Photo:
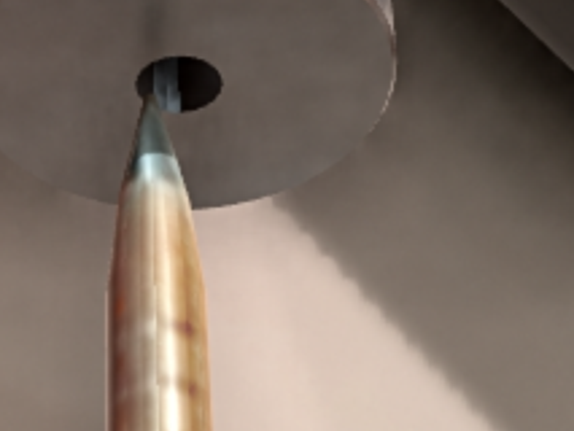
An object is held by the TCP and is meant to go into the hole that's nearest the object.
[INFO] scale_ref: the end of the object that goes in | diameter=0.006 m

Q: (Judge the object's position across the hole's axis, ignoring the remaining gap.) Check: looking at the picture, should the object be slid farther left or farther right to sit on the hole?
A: Farther right

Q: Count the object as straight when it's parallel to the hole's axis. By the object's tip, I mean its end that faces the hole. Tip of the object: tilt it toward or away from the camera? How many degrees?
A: Toward, 8.1°

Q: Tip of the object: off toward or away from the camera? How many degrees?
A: Away, 8.1°

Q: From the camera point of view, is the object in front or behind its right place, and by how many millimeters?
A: In front, 0.7 mm

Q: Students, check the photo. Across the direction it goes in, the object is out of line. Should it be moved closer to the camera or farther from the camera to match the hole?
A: Farther
